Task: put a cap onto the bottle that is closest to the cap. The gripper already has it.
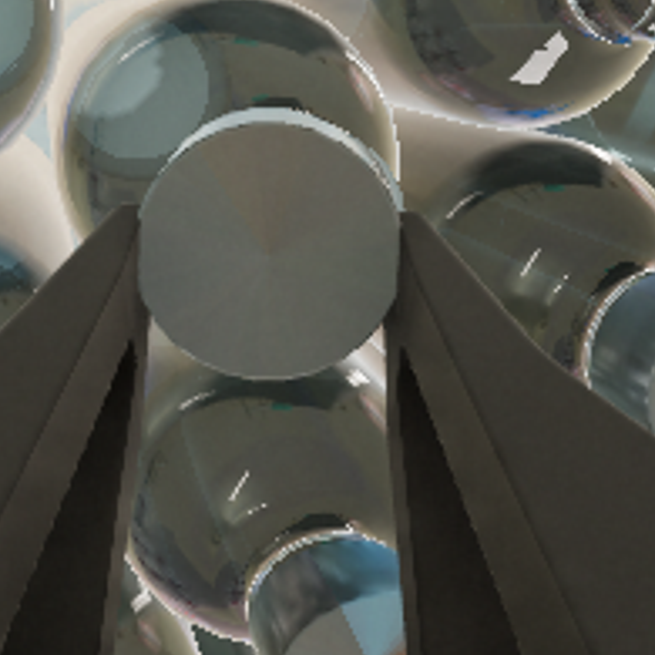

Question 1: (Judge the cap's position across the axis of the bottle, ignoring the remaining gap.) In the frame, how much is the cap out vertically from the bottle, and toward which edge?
2 mm, toward the top edge

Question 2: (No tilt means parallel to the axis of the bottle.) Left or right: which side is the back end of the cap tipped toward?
Left

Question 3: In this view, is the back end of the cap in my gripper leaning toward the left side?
Yes

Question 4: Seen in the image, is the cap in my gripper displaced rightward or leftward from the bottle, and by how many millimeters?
Leftward, 7 mm

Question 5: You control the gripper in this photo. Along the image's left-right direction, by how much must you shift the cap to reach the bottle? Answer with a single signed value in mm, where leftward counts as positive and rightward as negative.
-7 mm
